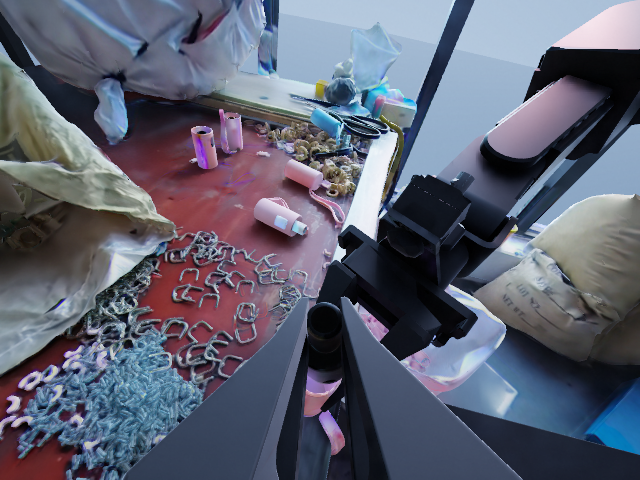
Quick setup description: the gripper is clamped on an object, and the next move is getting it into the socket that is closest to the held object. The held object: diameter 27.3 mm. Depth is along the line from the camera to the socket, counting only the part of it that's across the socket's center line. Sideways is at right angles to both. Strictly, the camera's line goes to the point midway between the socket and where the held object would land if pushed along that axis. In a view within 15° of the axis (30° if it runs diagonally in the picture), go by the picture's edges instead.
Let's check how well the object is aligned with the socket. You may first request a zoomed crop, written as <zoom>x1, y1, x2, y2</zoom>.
<zoom>240, 240, 400, 400</zoom>
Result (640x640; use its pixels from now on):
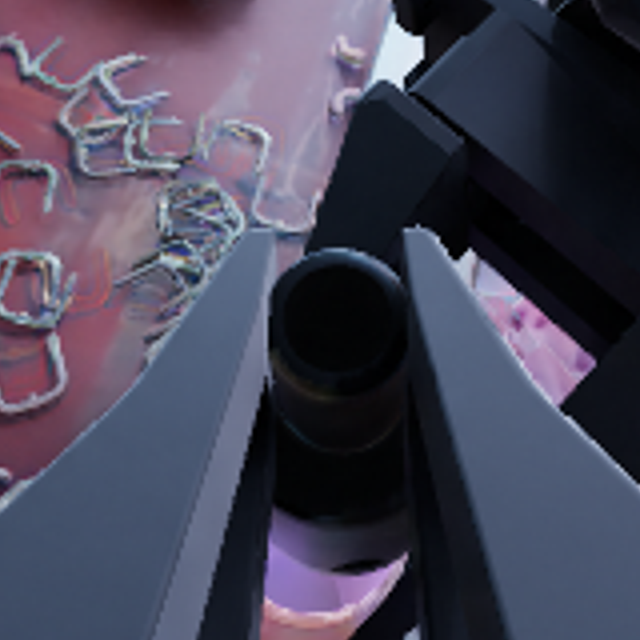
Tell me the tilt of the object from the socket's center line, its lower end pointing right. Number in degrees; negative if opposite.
+6
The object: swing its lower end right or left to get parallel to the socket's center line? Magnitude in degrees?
Left, 6°
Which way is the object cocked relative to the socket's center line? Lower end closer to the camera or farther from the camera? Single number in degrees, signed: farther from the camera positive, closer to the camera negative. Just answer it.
+10
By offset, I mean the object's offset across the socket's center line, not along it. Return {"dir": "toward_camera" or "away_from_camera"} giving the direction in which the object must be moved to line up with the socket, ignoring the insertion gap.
{"dir": "away_from_camera"}
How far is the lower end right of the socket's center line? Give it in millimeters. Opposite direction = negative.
+1
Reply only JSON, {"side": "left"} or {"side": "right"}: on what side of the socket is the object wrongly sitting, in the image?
{"side": "right"}
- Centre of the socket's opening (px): x=313, y=510
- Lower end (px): x=343, y=463
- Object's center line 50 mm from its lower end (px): x=337, y=327
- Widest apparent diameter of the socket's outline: 192 px
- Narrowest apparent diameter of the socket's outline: 176 px
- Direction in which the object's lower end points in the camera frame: [0.03, 0.62, 0.78]
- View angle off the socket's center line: 20°
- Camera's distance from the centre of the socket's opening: 17.5 cm
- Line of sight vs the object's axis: 14°
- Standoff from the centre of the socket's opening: 24 mm
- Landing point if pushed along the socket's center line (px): x=317, y=524
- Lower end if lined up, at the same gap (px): x=338, y=448
